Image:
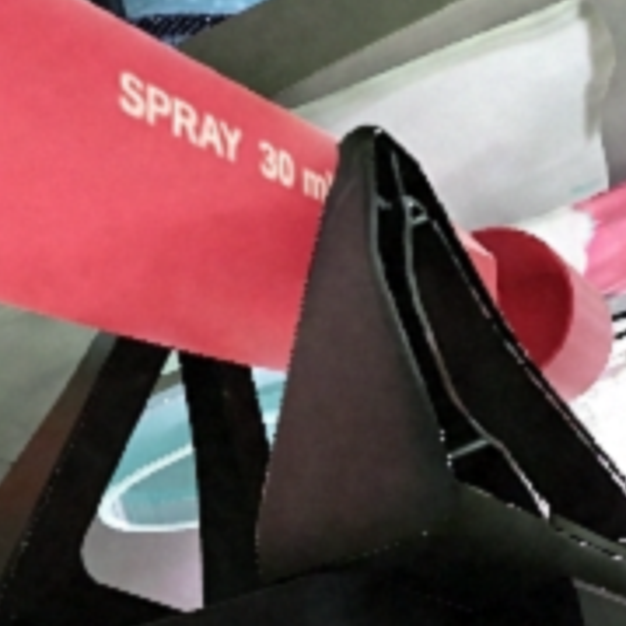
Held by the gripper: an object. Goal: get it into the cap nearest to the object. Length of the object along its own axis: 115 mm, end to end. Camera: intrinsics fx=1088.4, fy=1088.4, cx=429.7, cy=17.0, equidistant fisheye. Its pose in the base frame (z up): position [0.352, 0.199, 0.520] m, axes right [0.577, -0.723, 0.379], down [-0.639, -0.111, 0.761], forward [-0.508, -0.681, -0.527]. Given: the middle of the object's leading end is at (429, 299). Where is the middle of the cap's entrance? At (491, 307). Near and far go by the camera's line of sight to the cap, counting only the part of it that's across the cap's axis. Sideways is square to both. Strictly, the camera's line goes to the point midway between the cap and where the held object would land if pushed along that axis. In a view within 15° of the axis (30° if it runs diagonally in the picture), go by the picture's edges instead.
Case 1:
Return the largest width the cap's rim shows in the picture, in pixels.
159
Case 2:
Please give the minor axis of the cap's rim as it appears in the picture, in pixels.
147
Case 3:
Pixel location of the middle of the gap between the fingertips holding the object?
(278, 205)
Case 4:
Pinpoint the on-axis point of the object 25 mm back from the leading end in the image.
(348, 271)
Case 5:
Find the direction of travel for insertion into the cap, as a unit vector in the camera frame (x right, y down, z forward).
[0.38, 0.43, 0.82]
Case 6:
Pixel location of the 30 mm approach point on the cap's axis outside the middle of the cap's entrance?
(434, 274)
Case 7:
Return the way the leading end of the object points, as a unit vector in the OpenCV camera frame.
[0.50, 0.39, 0.77]
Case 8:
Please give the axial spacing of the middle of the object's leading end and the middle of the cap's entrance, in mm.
28.4
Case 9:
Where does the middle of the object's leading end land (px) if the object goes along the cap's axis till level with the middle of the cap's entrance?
(484, 328)
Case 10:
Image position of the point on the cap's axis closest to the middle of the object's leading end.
(437, 276)
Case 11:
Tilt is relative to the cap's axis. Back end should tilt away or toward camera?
toward
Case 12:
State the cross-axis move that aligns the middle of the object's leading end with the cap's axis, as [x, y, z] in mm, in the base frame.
[2.6, -1.5, -3.2]
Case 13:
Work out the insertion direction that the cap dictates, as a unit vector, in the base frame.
[-0.47, -0.88, 0.04]
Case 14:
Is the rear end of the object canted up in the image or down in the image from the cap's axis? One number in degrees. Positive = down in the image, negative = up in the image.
5
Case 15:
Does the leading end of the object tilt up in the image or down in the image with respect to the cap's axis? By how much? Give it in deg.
5 deg up
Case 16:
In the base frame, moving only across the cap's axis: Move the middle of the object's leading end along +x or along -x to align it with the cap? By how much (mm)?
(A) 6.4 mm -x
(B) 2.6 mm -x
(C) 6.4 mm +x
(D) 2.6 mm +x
D
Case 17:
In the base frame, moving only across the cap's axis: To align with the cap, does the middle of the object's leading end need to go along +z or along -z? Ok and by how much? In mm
3.2 mm -z
